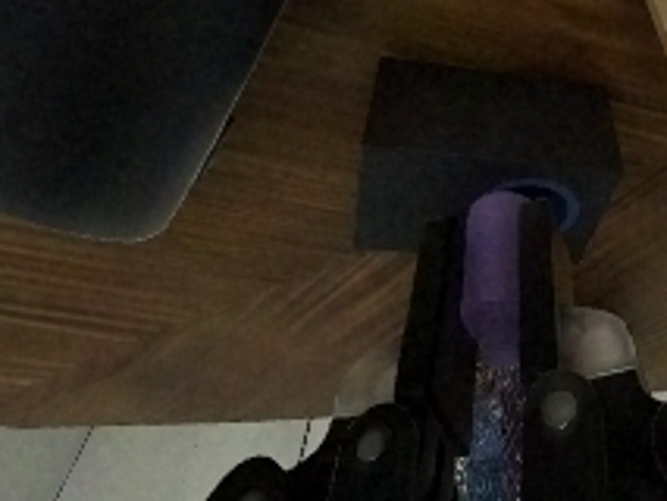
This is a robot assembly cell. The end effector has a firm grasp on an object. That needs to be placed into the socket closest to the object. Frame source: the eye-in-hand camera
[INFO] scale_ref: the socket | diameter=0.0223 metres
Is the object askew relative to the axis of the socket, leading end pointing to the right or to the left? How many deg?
1° right

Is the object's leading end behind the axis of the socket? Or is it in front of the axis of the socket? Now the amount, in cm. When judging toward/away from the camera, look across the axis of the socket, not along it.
1.24 cm in front

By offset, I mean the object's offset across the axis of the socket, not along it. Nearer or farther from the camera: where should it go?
farther
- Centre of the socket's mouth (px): [526, 212]
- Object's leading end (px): [503, 214]
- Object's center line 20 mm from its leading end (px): [503, 294]
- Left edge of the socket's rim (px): [483, 215]
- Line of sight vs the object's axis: 52°
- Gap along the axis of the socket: 0.86 cm
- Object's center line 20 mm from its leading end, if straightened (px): [505, 296]
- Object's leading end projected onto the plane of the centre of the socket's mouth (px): [503, 183]
